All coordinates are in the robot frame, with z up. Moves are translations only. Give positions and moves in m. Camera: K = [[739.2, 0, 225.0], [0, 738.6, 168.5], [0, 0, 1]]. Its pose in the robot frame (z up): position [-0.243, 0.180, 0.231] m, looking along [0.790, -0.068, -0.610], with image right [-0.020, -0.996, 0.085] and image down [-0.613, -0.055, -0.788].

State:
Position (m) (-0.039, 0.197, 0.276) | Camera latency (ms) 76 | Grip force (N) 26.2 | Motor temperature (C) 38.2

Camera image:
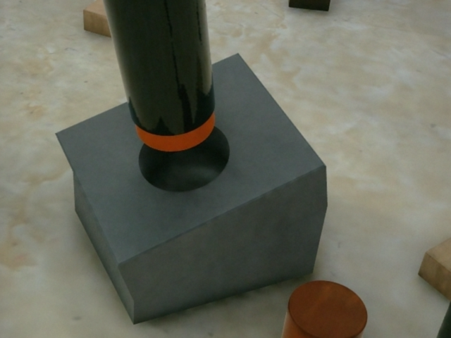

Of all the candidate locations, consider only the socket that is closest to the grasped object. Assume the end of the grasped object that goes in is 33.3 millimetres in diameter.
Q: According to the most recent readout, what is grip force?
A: 26.2 N

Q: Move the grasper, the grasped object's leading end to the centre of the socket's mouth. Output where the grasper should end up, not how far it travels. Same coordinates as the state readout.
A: (-0.042, 0.193, 0.263)
